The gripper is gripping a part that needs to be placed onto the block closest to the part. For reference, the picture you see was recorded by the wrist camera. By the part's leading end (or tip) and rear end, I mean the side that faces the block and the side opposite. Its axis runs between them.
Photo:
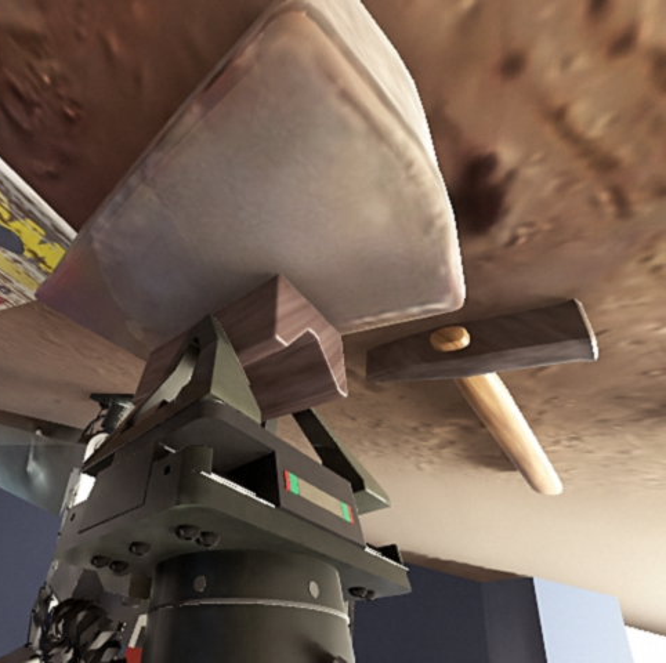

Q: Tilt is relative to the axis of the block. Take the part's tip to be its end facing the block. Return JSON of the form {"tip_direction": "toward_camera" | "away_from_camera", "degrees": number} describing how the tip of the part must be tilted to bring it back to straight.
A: {"tip_direction": "toward_camera", "degrees": 11}

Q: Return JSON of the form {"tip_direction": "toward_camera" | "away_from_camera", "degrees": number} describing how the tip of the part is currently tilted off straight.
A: {"tip_direction": "away_from_camera", "degrees": 11}

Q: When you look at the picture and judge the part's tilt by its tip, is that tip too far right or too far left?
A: The tip is too far left.

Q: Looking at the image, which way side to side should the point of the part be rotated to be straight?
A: Right

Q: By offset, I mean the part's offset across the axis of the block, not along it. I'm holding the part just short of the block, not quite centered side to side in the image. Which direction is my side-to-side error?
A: Rightward.

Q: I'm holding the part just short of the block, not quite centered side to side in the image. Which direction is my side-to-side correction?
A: Leftward.

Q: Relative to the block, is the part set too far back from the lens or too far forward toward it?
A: Too far back from the lens, 8.4 mm.

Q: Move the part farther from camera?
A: No

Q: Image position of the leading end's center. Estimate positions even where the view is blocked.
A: x=236, y=343

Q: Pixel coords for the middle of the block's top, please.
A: x=197, y=303

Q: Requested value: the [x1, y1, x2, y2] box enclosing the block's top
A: [42, 33, 458, 377]

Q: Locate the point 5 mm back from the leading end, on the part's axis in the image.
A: x=235, y=349

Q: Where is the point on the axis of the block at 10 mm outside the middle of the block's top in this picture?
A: x=191, y=317

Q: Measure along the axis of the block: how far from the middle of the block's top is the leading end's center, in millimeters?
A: 11.5 mm

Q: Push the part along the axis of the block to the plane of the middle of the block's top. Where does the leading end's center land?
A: x=241, y=326

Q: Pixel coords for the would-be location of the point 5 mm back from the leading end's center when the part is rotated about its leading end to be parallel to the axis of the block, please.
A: x=234, y=350

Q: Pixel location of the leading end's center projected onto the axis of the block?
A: x=191, y=319
